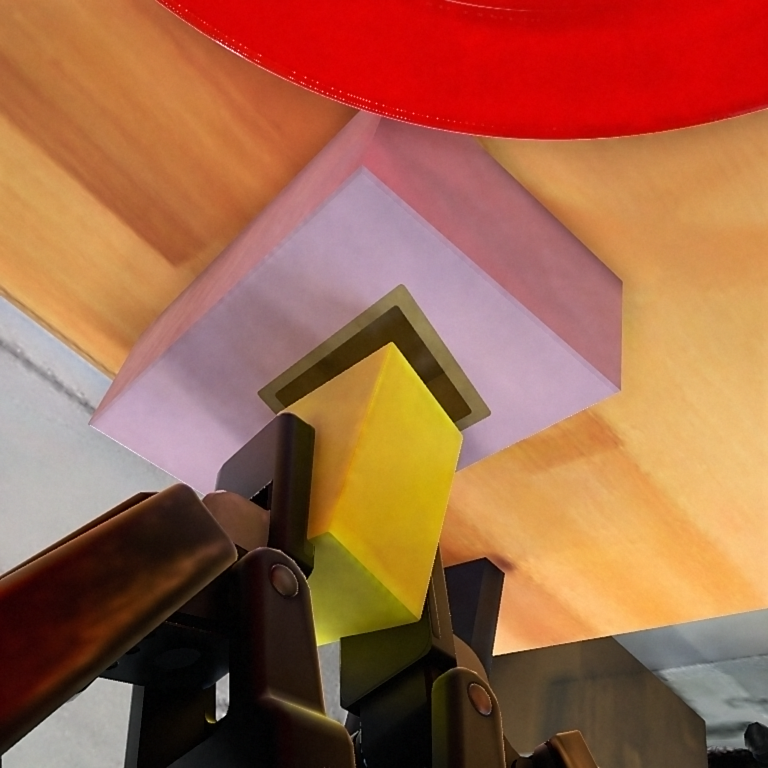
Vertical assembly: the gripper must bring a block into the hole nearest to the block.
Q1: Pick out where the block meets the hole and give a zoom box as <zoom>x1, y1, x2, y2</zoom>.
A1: <zoom>120, 230, 560, 670</zoom>
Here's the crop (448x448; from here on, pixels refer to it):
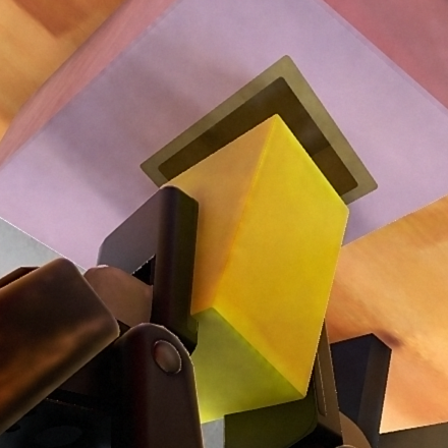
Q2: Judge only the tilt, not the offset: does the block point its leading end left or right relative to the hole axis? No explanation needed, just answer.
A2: right
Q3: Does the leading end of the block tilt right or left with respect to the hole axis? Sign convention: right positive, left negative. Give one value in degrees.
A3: 2
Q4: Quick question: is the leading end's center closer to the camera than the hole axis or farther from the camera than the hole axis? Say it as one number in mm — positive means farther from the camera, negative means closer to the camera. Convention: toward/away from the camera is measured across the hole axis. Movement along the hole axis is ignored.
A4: 0.6
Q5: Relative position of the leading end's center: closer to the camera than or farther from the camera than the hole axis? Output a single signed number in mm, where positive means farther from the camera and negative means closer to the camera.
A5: 0.6
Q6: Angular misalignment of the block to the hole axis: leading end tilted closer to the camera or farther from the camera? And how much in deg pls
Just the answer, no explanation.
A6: closer, 4°
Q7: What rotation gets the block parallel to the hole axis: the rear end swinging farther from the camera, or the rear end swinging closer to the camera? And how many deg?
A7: closer, 4°
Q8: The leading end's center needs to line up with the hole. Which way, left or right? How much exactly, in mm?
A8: left, 0.7 mm
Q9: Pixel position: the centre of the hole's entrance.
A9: (255,176)
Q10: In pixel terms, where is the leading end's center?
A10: (252,197)
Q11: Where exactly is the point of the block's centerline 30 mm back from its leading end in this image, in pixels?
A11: (208,329)
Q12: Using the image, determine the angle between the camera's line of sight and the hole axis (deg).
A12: 50°
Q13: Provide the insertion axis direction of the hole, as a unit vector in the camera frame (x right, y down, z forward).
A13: [0.20, -0.72, 0.66]
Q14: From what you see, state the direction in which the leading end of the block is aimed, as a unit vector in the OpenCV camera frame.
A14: [0.25, -0.75, 0.61]
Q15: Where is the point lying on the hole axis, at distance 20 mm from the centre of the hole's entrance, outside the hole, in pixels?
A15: (232,254)
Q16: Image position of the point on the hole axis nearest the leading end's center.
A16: (249,195)
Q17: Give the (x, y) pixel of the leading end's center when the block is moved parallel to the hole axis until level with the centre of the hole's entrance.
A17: (257,179)
